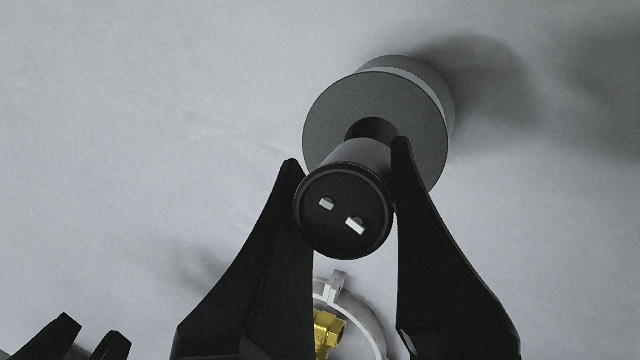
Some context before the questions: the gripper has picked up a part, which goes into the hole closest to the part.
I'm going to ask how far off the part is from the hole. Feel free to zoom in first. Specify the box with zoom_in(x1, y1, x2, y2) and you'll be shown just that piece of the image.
zoom_in(300, 50, 490, 240)
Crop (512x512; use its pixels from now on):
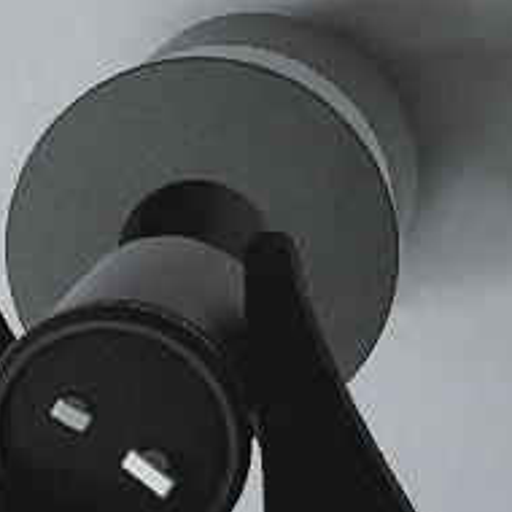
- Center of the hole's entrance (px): (195, 258)
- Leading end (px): (171, 335)
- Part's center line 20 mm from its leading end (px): (147, 377)
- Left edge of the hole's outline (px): (117, 255)
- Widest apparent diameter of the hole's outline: 158 px
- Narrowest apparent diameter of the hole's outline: 154 px
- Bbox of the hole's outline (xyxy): [117, 179, 275, 334]
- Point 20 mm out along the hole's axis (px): (181, 282)
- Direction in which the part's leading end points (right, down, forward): [0.23, -0.26, 0.94]
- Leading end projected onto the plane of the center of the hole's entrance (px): (219, 246)
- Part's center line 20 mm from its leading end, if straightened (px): (149, 377)
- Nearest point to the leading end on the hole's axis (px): (140, 350)

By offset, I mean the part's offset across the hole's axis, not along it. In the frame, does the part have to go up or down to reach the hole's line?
It has to go down in the frame.

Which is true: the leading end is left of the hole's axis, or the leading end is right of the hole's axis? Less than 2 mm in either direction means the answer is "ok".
Right

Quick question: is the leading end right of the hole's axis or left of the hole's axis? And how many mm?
4.2 mm right

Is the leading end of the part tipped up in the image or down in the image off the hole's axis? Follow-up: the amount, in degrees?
0°
